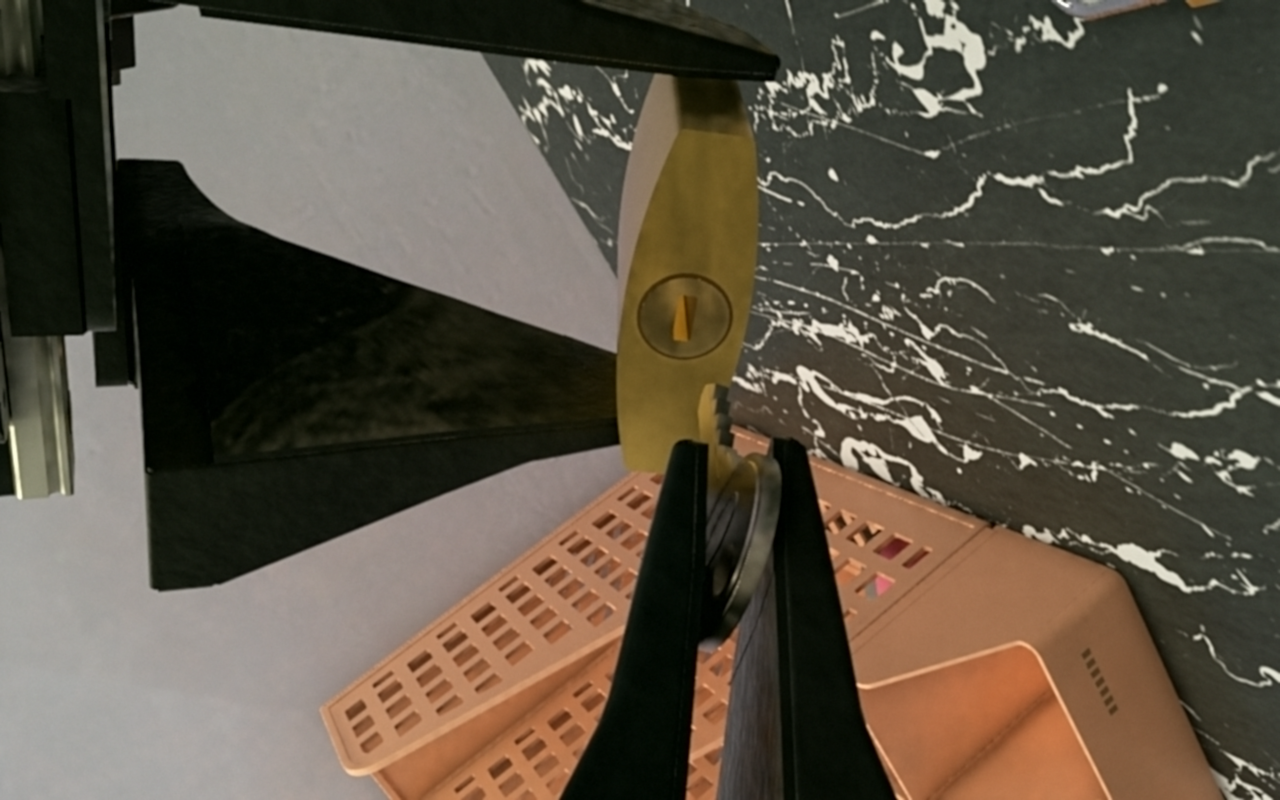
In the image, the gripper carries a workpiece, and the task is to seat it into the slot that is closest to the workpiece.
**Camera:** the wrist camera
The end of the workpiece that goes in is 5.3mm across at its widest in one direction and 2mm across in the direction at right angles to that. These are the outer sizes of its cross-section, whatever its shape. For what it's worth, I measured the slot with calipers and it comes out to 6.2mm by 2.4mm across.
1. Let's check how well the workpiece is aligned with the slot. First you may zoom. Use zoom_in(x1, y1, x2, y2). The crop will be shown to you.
zoom_in(480, 260, 850, 630)
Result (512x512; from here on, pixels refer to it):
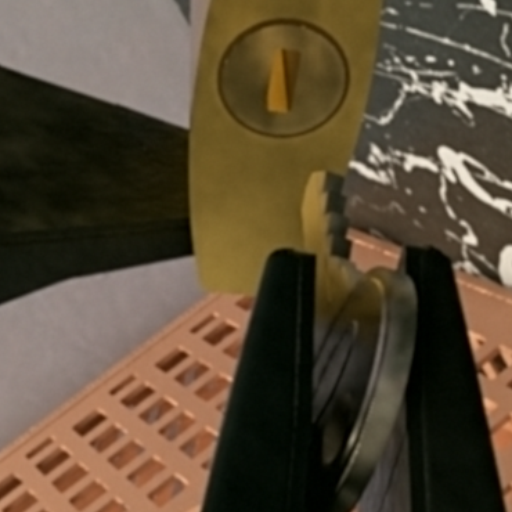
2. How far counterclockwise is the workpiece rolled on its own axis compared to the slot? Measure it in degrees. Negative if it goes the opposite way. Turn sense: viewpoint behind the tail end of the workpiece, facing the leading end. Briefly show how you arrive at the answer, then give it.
Across its leading end, its midline runs from (308, 180) to (328, 186)
Matched to the slot, that would run from (307, 182) to (329, 184)
So it's rolled about 11° clockwise
Answer: -11
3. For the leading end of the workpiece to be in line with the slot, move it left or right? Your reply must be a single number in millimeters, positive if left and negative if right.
2.0
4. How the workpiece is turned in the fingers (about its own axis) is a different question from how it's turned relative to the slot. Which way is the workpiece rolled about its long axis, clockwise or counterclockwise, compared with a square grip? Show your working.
Across its leading end, its midline runs from (308, 180) to (328, 186)
Square in the fingers, that would run from (307, 182) to (329, 184)
So it's rolled about 12° clockwise
Answer: clockwise
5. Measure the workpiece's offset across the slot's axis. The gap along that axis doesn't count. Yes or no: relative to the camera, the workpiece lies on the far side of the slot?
Yes
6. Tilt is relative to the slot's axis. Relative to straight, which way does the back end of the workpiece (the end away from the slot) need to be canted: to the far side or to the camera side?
Far side
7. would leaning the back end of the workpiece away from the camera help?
yes
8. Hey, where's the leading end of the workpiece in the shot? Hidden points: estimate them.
(318, 183)
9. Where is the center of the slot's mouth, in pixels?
(283, 80)
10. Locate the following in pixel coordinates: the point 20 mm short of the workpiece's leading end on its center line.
(332, 306)
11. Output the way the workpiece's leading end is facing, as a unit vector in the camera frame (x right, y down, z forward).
[0.00, -0.46, 0.89]
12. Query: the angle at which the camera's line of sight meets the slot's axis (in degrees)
27
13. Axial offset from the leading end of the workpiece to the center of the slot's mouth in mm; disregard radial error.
10.4 mm
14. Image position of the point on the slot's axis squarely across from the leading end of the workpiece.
(289, 135)
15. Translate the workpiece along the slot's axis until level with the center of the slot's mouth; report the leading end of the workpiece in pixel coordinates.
(311, 126)
